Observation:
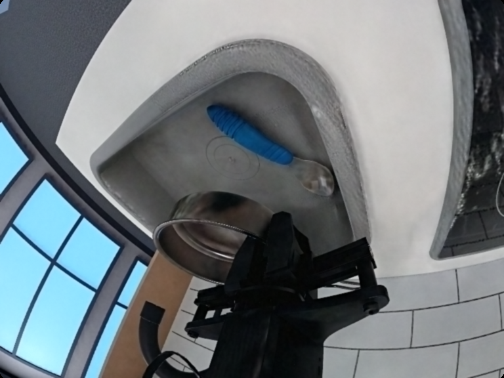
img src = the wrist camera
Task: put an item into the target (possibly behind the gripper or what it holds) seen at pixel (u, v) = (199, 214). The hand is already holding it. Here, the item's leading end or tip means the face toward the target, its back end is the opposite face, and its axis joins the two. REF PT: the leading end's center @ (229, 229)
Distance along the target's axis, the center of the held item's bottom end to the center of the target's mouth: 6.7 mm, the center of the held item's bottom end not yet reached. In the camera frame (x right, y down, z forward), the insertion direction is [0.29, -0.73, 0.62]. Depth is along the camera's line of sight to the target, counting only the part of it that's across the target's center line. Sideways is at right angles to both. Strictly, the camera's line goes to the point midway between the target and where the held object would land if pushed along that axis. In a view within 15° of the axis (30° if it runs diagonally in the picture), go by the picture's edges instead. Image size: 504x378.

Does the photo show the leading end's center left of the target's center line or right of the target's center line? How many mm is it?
26 mm right

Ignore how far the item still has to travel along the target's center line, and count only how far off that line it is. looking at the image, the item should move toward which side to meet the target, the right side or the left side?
the left side

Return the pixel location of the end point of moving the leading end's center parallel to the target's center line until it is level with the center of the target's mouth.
(232, 222)

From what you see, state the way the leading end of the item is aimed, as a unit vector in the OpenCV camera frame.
[0.16, -0.70, 0.69]

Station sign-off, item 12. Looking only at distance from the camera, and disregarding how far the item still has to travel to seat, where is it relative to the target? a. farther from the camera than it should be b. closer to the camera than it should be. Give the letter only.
b

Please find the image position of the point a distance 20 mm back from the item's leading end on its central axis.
(223, 252)

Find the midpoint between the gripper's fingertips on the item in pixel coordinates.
(279, 227)

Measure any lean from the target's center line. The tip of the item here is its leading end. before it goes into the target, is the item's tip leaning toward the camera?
no

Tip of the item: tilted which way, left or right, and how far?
5.2° to the left

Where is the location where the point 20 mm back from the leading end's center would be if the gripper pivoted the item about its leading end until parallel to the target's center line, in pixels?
(219, 252)

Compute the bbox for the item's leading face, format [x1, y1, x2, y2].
[176, 189, 286, 256]

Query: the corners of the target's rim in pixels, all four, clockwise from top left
(89, 171), (283, 43), (361, 260), (182, 255)
